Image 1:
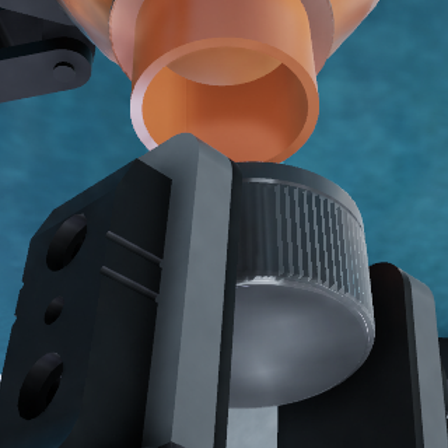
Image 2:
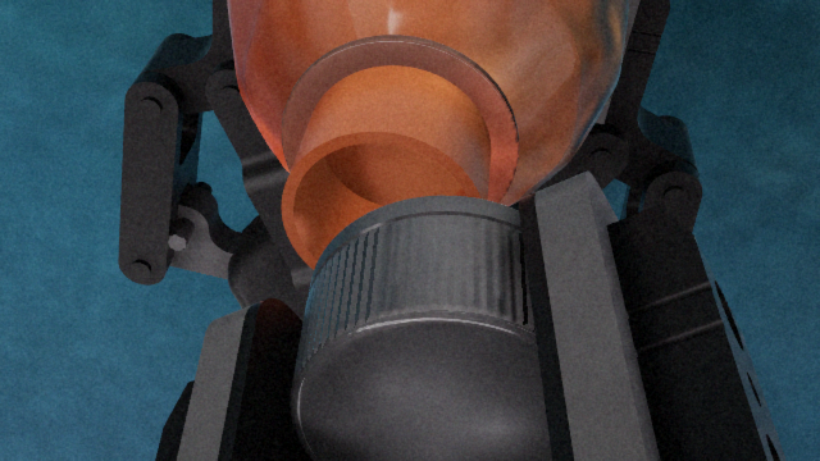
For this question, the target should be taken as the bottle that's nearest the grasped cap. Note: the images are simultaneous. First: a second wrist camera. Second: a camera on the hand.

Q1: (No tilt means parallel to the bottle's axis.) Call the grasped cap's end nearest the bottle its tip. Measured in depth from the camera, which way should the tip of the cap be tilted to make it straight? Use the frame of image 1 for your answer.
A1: Away from the camera
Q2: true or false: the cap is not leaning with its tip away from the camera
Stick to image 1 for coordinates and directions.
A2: true
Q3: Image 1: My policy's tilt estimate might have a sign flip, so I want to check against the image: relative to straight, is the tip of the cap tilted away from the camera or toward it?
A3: The tip is tilted toward the camera.
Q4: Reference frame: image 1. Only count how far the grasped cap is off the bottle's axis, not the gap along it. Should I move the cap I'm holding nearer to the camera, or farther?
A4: I should move it nearer.
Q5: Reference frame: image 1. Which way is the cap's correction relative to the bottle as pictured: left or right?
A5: Left
